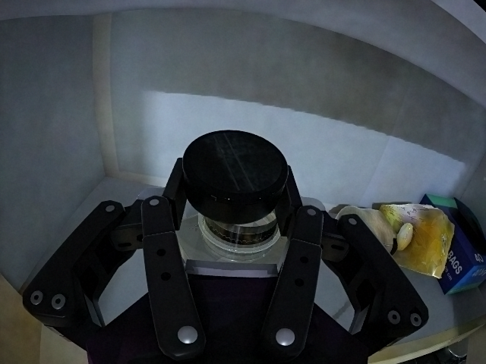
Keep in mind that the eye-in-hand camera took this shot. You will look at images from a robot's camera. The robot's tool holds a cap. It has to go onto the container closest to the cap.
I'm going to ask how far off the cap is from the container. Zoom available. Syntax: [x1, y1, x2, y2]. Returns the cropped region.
[150, 120, 320, 290]
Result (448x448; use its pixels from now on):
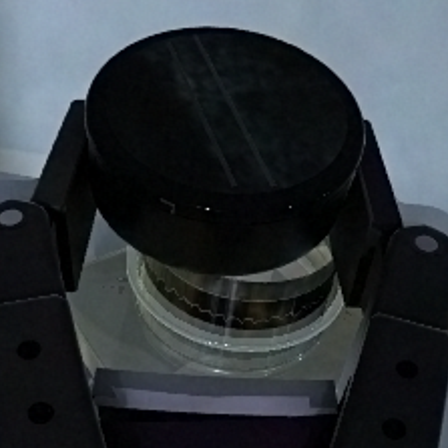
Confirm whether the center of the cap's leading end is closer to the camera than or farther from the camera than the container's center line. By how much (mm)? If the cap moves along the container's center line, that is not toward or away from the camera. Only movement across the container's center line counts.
4.1 mm closer
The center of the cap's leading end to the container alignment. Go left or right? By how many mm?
8.4 mm right
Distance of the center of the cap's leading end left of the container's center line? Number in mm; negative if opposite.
8.4
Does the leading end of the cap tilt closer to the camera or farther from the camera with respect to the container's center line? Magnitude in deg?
11° farther
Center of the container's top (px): [248, 211]
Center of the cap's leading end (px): [217, 170]
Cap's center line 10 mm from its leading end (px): [222, 137]
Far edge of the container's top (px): [256, 154]
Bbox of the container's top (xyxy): [143, 152, 351, 287]
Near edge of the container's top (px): [239, 286]
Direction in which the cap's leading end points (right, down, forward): [-0.14, 0.69, 0.71]
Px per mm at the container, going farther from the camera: 2.7
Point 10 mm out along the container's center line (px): [255, 176]
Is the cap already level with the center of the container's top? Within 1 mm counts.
No
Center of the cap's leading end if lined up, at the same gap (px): [257, 166]
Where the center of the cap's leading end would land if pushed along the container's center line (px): [210, 216]
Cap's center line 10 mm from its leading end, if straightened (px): [223, 131]
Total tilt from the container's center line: 11°
